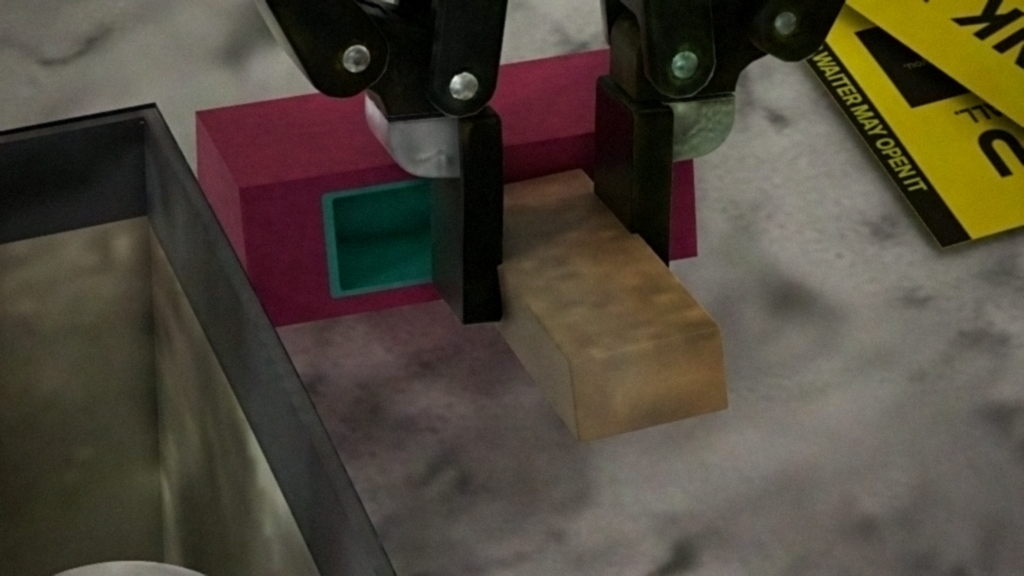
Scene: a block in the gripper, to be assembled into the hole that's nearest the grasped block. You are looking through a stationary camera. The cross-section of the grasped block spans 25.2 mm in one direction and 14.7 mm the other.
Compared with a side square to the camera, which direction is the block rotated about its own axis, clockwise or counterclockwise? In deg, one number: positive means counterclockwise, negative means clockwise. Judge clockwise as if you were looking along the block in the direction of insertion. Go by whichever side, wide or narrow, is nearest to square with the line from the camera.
-28
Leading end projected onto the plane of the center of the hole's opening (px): [517, 218]
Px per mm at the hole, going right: 5.5
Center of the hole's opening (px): [413, 232]
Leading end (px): [518, 219]
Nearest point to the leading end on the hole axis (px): [414, 233]
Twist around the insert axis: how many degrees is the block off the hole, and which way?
3°, counterclockwise
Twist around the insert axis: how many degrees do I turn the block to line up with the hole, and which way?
3°, clockwise
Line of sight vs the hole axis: 25 deg
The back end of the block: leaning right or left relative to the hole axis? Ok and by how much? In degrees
0 deg
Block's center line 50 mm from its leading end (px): [602, 325]
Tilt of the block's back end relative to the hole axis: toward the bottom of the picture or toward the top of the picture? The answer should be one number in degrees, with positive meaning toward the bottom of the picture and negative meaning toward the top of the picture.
1
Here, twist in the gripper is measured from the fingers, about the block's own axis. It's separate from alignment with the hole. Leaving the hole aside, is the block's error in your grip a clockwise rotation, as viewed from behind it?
No
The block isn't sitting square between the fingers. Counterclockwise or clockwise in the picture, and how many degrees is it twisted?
Counterclockwise, 8°
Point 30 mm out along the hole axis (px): [456, 293]
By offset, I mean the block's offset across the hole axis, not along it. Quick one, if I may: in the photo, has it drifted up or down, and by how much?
Up, 1 mm
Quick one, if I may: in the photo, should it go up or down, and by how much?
Down, 1 mm
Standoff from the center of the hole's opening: 1 mm
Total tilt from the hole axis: 1 deg
